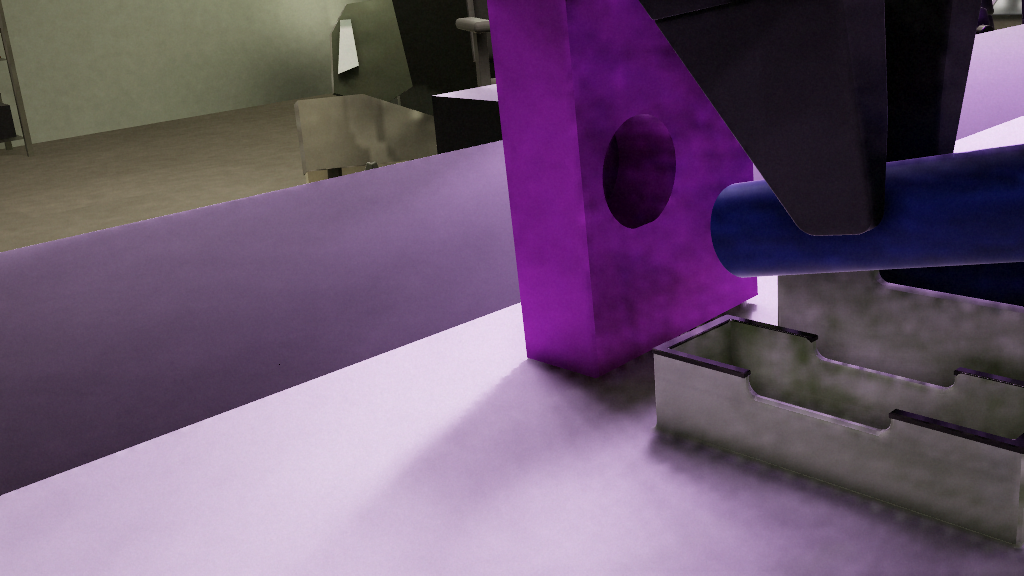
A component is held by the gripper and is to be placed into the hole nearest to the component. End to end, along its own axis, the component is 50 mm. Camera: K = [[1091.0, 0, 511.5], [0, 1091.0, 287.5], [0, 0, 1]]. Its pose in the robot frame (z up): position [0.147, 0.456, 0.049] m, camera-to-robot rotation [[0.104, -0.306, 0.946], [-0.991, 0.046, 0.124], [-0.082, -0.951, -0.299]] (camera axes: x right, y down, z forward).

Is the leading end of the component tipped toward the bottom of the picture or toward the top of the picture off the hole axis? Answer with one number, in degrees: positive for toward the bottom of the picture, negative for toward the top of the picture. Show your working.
Leading end at (737, 230)
30 mm back along its center line: (913, 213)
If it were straight, that would be at (917, 258)
The difference has a component of 44.1 px toward the top of the picture
At about 7.34 px/mm, that's 44.1 / 7.34 = 6.0 mm
Its back end leans asin(6.0 / 30) = 12° that way, so its leading end points toward the bottom of the picture
Final answer: 12
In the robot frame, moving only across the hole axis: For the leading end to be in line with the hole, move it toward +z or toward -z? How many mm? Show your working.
Move toward the bottom of the picture ≈ -7.4 mm, along [-0.22, 0.19, -0.96]
Move further from the camera ≈ -1.3 mm, along [0.73, -0.62, -0.29]
z: -7.4 × -0.96 + -1.3 × -0.29 = 7.5 mm
Final answer: +z, 7.5 mm
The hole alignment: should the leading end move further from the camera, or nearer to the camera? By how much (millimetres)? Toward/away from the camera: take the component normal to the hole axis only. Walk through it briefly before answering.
Leading end at (737, 230), hole at (640, 171)
Gap along the axis ≈ 20.1 mm
Pushed straight in, it lands at (639, 215)
Its miss has a component of 5.0 px further from the camera
Scale that way ≈ 3.79 px/mm
Offset = 5.0 / 3.79 = 1.3 mm
Final answer: nearer, 1.3 mm
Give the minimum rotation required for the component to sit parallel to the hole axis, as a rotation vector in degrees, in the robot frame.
[9, -8, 0]
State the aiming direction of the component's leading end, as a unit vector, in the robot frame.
[0.64, 0.74, -0.21]
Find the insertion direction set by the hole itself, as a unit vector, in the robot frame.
[0.65, 0.76, 0.00]
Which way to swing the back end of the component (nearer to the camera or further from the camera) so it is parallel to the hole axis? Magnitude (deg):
further, 4 degrees
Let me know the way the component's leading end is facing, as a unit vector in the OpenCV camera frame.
[-0.65, 0.04, 0.76]
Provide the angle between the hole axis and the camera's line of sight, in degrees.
50 degrees
